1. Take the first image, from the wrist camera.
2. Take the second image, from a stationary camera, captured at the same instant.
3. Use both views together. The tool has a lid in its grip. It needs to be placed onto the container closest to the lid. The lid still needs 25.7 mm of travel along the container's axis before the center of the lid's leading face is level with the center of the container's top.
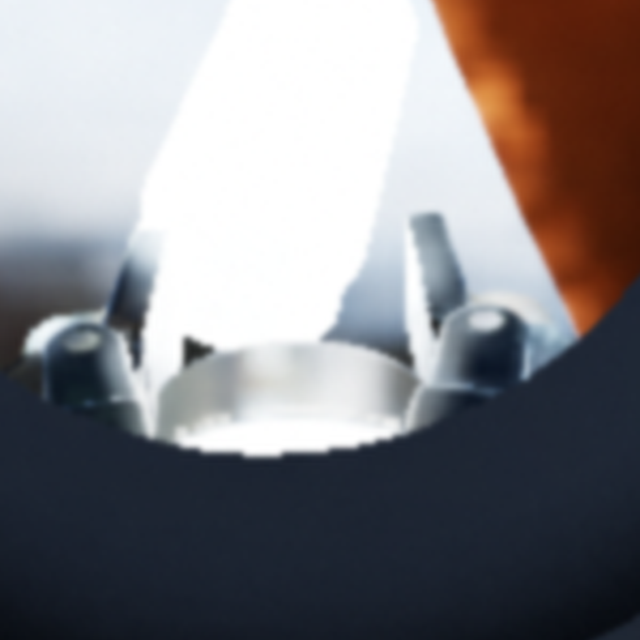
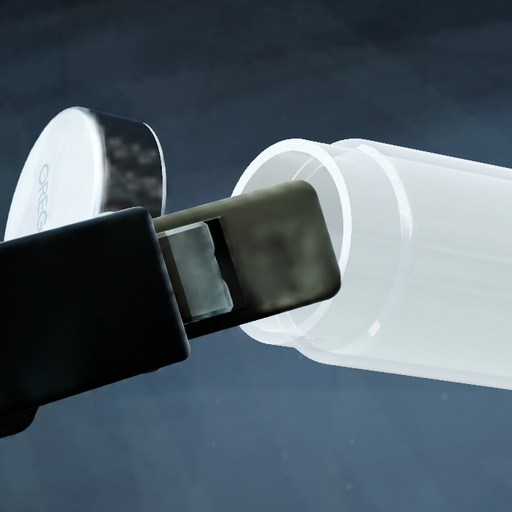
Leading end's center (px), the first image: (293, 415)
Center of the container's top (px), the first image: (231, 286)
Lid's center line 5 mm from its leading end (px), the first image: (293, 443)
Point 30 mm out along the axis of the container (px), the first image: (181, 422)
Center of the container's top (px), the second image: (283, 241)
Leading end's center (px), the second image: (115, 238)
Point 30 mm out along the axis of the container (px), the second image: (154, 220)
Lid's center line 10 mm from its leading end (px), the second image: (64, 227)
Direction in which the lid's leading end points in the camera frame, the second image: [0.87, 0.21, 0.45]
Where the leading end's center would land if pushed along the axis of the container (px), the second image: (223, 255)
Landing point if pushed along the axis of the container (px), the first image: (327, 295)
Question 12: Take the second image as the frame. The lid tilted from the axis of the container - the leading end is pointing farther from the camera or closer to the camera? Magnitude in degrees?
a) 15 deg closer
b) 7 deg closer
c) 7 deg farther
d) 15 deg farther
a
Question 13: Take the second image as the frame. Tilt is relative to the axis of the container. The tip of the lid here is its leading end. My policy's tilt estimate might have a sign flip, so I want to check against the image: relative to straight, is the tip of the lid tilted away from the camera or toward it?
The tip is tilted toward the camera.
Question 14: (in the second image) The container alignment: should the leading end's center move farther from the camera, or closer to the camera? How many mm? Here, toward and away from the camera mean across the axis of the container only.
16.7 mm closer
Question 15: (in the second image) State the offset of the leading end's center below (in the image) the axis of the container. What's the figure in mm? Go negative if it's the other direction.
+4.4
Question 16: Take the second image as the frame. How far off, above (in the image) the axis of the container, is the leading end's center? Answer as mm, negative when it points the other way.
-4.4
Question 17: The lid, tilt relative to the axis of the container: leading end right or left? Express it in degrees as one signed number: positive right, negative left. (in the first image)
-15
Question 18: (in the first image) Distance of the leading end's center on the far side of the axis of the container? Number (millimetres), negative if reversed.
-5.6
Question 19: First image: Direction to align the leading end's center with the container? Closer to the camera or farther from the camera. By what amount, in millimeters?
5.6 mm farther
